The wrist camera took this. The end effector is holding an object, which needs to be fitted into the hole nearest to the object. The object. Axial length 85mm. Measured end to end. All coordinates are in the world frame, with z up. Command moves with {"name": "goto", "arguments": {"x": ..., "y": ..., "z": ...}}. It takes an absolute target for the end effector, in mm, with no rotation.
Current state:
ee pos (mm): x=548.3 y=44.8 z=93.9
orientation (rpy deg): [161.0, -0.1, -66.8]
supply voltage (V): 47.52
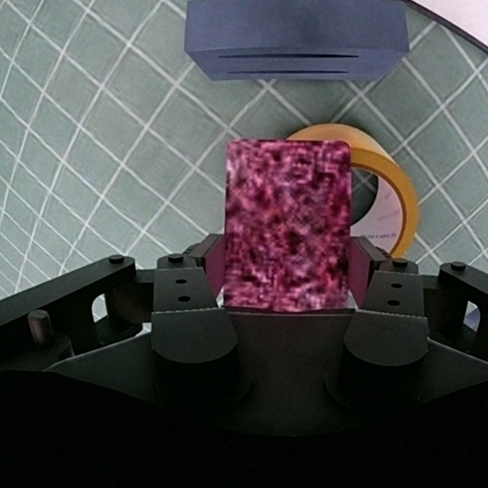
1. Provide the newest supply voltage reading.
47.52 V
